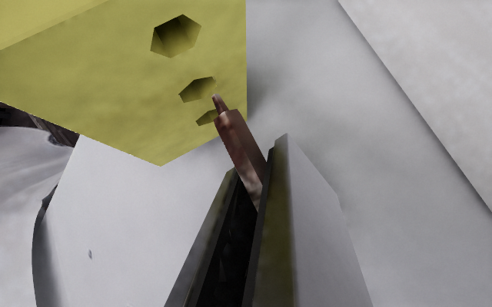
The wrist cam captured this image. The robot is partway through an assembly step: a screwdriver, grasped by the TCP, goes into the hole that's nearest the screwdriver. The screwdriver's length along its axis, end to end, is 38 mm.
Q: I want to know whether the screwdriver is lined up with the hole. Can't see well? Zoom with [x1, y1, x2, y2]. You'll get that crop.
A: [130, 30, 310, 210]
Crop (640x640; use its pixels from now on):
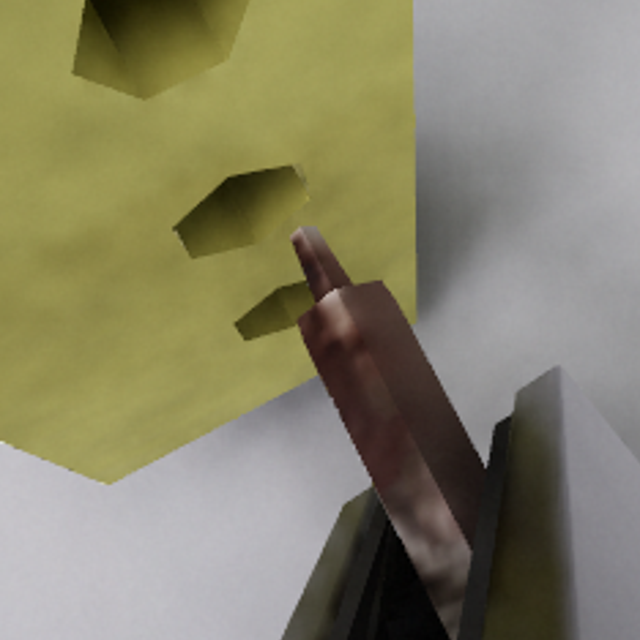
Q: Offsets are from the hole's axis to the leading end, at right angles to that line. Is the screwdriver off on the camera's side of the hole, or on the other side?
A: the other side
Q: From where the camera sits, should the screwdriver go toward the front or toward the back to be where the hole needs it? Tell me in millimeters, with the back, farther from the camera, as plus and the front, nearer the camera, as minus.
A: -3.9 mm
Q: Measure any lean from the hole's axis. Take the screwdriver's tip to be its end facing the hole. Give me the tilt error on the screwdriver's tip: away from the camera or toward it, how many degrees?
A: Away from the camera, 5°
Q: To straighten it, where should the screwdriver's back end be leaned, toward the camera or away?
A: It should be leaned away from the camera.
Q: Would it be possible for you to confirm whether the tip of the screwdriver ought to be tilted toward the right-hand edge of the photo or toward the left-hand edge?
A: It ought to be tilted toward the left-hand edge.
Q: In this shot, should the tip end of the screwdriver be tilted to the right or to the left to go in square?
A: It should be tilted to the left.
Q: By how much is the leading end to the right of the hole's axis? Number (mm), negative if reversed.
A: 3.0
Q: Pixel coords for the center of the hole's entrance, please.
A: (244, 212)
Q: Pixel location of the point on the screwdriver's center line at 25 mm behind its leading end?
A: (451, 525)
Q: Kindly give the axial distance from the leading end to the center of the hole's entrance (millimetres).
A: 1.9 mm
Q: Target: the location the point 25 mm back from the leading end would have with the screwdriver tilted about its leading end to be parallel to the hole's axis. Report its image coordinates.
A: (466, 521)
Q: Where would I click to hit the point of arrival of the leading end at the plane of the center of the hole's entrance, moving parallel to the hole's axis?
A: (291, 214)
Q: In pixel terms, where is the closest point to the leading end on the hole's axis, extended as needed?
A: (256, 234)
